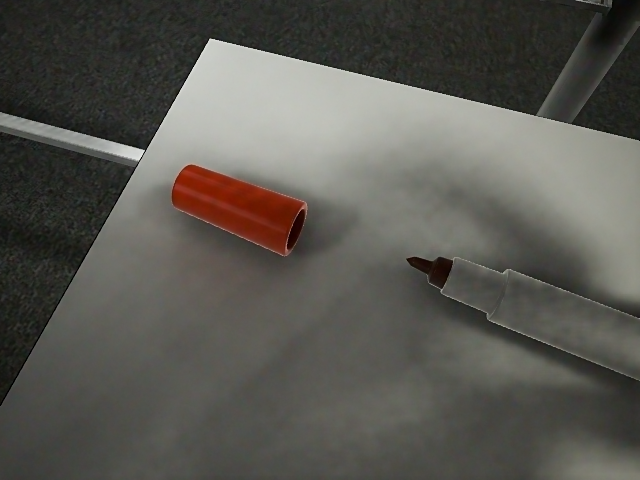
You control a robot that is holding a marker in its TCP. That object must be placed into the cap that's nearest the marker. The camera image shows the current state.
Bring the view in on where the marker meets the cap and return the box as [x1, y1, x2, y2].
[230, 60, 550, 380]
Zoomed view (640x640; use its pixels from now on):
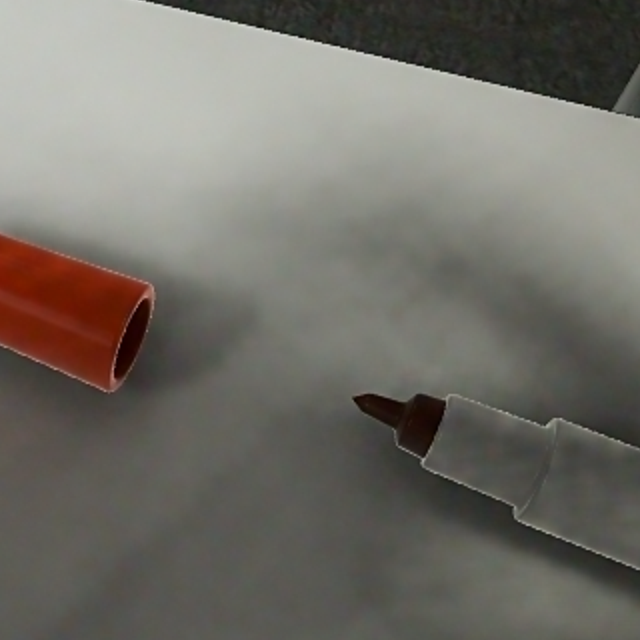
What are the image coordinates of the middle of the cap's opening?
(132, 339)
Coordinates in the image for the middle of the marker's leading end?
(351, 397)
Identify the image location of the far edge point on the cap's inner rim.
(140, 342)
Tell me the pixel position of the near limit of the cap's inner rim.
(123, 336)
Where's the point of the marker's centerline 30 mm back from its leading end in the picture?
(562, 479)
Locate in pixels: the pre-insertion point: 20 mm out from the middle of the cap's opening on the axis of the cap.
(264, 390)
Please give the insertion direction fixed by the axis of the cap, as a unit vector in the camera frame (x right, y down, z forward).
[-0.92, -0.36, 0.16]
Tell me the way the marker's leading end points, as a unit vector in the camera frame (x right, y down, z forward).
[-0.92, -0.36, 0.16]
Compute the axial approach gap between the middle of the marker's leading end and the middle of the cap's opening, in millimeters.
31.4 mm
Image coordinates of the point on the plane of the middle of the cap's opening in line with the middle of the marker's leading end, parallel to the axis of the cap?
(145, 318)
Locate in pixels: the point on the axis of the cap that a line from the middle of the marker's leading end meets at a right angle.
(343, 420)
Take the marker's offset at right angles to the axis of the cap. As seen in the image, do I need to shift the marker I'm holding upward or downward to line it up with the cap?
downward
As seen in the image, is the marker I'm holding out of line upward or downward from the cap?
upward
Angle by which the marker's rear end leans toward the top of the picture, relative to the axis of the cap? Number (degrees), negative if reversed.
0
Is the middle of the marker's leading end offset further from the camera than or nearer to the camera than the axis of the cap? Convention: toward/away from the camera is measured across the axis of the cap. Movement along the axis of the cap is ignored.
Further
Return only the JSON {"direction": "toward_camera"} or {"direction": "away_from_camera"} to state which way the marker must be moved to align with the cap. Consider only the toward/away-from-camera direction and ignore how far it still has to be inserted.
{"direction": "toward_camera"}
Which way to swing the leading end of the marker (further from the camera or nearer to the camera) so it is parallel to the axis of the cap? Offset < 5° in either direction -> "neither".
neither
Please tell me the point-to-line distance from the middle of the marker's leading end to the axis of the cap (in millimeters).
4.5 mm
